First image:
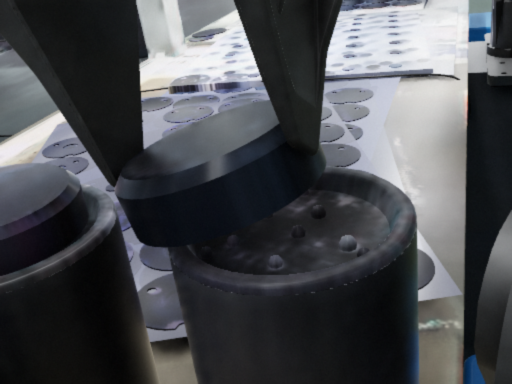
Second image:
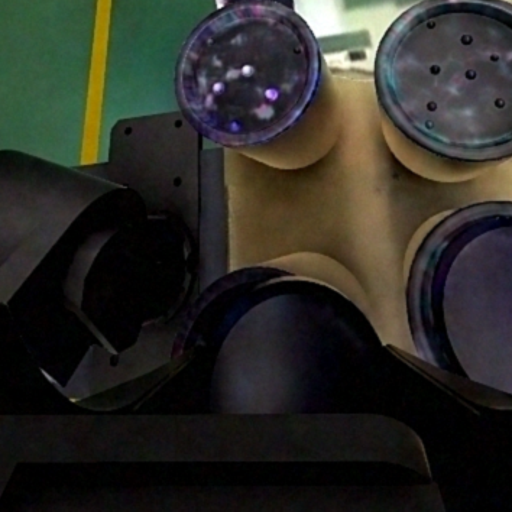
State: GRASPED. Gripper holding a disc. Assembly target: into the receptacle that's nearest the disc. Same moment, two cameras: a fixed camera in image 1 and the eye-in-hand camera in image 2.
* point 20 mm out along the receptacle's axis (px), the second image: (239, 402)
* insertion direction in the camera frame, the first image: [0.13, 0.90, 0.42]
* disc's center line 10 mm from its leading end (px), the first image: (216, 161)
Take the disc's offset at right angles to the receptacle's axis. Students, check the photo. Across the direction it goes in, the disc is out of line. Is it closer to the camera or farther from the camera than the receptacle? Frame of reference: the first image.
Farther
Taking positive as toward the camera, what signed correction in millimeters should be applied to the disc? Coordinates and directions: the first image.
+2 mm
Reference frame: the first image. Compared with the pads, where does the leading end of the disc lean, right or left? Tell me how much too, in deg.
0 degrees
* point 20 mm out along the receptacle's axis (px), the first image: (281, 150)
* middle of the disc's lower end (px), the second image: (295, 375)
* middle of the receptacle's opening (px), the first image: (288, 214)
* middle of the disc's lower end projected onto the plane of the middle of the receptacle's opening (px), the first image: (234, 218)
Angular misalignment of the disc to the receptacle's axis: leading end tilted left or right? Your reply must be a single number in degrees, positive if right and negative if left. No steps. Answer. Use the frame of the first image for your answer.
13
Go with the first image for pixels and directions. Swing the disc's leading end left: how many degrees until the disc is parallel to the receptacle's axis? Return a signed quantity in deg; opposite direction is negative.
13
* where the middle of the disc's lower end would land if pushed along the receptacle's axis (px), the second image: (300, 367)
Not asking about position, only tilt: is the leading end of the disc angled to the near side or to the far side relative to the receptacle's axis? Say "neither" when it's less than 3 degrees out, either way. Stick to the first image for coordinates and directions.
near side
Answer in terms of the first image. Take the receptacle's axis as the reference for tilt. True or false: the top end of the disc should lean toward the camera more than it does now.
True
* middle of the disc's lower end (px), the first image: (229, 192)
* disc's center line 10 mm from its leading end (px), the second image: (296, 385)
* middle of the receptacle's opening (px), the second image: (258, 381)
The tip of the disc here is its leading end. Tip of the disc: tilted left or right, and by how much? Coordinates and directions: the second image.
Left by 14°
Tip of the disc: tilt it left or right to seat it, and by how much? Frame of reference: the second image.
Right by 14°
